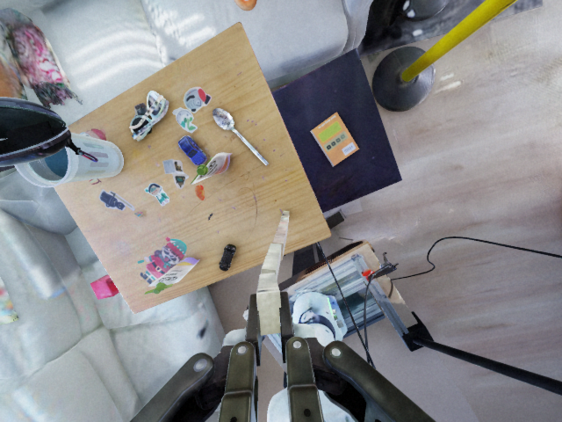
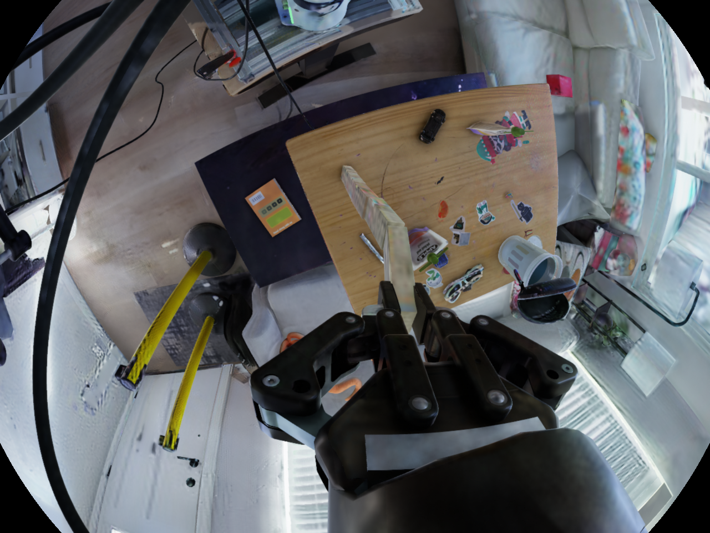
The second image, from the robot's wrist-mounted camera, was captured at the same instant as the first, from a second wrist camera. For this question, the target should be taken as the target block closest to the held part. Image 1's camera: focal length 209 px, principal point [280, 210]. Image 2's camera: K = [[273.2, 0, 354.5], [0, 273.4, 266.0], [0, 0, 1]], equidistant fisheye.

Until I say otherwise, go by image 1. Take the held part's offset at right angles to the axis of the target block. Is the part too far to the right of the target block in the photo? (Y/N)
Y
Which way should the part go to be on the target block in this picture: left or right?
left
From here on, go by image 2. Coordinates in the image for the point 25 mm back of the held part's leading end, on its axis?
[396, 261]
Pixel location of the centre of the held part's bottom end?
[394, 238]
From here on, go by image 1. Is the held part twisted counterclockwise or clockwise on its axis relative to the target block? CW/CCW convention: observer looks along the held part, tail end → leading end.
counterclockwise
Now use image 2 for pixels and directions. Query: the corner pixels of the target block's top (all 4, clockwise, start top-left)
[387, 221], [405, 223], [398, 251], [380, 250]
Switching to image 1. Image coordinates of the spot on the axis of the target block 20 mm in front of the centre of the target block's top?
[264, 292]
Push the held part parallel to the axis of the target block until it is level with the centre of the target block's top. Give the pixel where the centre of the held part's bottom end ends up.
[269, 282]
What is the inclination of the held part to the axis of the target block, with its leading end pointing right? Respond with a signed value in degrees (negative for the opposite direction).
-4
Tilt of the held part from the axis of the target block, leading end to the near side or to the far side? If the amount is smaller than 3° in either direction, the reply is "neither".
far side
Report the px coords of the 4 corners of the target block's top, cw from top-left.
[261, 268], [276, 270], [274, 292], [260, 291]
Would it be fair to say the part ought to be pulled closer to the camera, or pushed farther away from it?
pulled
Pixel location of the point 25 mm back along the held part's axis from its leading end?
[268, 293]
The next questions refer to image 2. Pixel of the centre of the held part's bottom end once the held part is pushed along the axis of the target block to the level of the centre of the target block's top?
[392, 234]
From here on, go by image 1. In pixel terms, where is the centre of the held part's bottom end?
[268, 286]
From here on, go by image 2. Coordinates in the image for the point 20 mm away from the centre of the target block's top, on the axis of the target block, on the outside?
[400, 247]
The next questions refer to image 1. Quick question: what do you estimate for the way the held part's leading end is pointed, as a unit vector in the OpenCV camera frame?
[-0.08, 0.12, 0.99]
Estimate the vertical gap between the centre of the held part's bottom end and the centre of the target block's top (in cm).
0.7
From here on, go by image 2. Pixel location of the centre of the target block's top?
[393, 236]
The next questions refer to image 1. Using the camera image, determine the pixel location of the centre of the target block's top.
[268, 280]
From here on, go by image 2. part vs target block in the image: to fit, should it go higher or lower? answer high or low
low
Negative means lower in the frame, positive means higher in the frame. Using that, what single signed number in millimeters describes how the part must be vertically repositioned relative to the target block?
-2 mm
